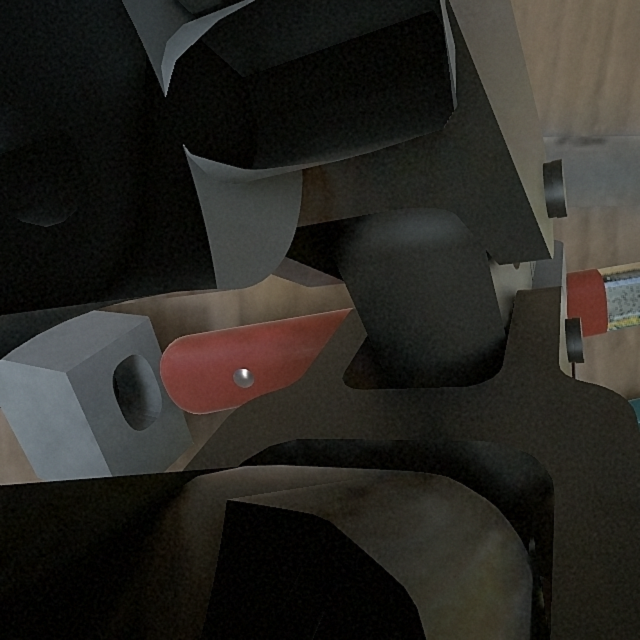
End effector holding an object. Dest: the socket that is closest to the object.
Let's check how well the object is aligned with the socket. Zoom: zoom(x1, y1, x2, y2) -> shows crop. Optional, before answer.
zoom(30, 190, 360, 520)
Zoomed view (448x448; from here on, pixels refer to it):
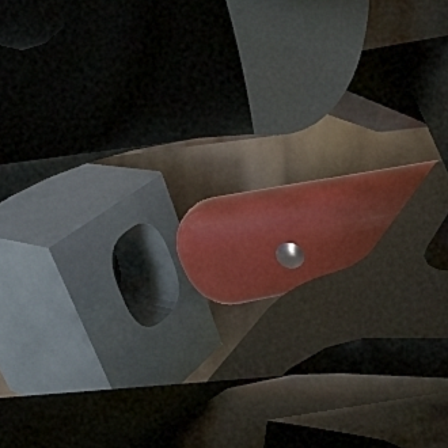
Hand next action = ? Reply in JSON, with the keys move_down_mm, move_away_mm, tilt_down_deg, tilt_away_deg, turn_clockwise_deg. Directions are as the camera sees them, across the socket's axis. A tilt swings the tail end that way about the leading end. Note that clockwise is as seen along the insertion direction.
{"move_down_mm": 3.9, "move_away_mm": 2.6, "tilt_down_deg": 19, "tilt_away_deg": -14, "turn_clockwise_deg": 0}
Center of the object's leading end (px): (186, 258)
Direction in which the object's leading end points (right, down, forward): [-0.96, 0.18, 0.22]
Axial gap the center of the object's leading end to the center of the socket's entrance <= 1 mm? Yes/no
No
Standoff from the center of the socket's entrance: 10.3 mm
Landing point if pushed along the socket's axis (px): (141, 249)
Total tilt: 23°
